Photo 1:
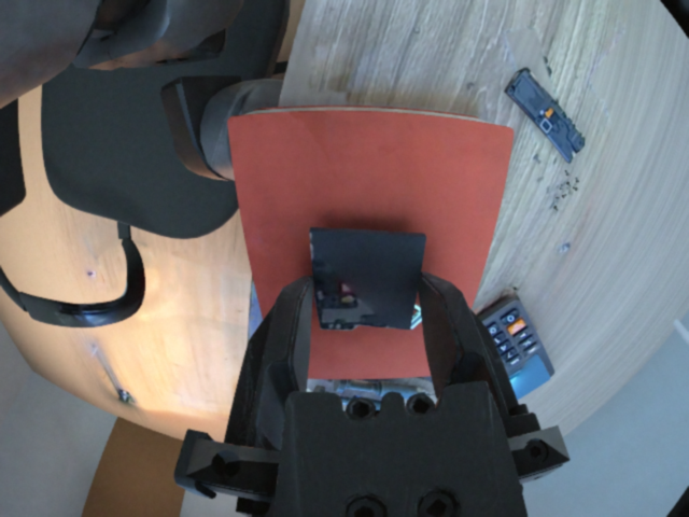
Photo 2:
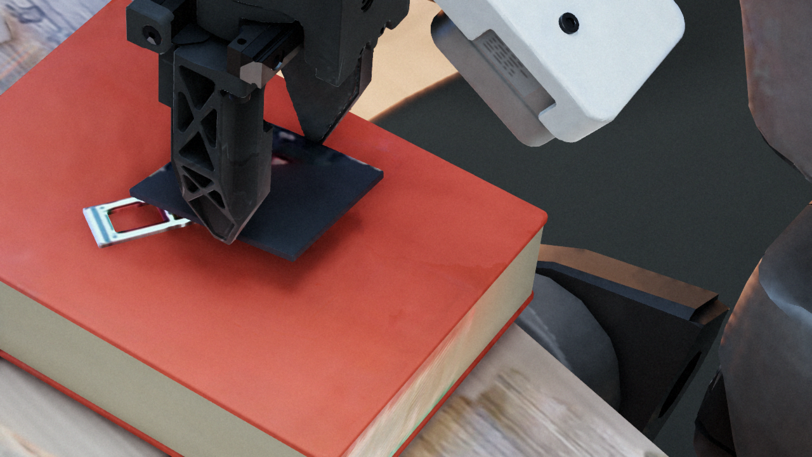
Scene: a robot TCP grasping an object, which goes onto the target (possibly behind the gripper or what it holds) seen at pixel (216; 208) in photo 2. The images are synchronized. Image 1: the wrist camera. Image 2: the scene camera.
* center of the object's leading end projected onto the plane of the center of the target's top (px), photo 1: (365, 265)
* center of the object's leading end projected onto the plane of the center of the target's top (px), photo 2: (255, 220)
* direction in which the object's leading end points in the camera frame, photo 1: [-0.01, -0.64, 0.77]

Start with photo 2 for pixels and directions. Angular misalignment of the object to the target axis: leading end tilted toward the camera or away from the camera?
toward

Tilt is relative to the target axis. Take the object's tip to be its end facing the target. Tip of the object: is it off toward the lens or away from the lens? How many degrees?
Toward the lens, 4°
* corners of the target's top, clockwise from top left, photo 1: (225, 116), (516, 124), (446, 375), (277, 378)

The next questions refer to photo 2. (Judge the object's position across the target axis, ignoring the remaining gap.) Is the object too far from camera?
No

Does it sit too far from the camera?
No.
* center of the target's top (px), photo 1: (370, 285)
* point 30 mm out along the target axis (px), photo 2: (218, 137)
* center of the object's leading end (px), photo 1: (368, 285)
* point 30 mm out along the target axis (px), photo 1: (376, 330)
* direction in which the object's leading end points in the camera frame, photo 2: [0.02, 0.72, 0.70]

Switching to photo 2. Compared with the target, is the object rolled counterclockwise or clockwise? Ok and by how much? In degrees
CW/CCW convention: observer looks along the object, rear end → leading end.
clockwise, 1°

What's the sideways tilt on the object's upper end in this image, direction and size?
Left, 6°

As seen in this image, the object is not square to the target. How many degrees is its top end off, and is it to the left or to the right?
6 degrees, to the left
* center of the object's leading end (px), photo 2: (257, 186)

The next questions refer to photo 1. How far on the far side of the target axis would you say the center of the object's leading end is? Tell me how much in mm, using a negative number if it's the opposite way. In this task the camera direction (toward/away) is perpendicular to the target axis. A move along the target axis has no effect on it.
-12

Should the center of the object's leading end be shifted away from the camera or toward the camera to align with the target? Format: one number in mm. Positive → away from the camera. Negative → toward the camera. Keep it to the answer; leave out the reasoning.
12
